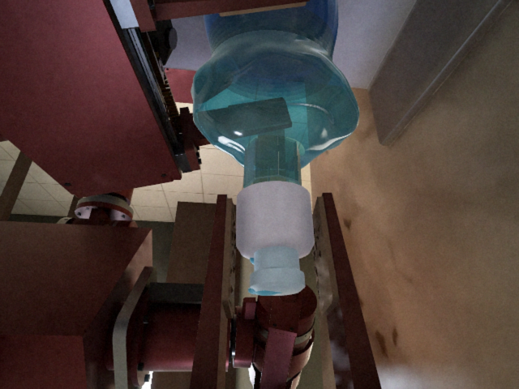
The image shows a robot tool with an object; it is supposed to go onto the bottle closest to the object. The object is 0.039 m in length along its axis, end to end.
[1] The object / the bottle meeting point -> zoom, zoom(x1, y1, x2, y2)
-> zoom(140, 130, 370, 360)
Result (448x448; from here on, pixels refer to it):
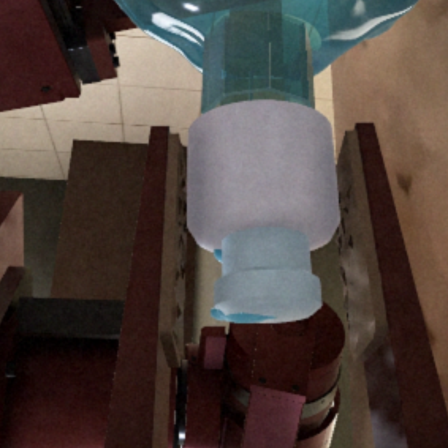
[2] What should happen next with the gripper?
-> Move the object 0.0016 m to the far side. Then guide it straight on.
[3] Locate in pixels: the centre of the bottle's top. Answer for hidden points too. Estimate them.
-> [259, 117]
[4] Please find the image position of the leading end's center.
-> [259, 135]
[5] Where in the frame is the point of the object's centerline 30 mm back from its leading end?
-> [265, 274]
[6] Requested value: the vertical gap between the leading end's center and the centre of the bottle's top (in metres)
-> 0.0054 m
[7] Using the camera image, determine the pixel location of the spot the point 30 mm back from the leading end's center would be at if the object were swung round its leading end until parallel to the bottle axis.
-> [261, 274]
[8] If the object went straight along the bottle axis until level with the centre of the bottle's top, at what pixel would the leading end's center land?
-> [259, 113]
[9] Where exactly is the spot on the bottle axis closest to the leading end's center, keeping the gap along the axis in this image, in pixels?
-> [259, 139]
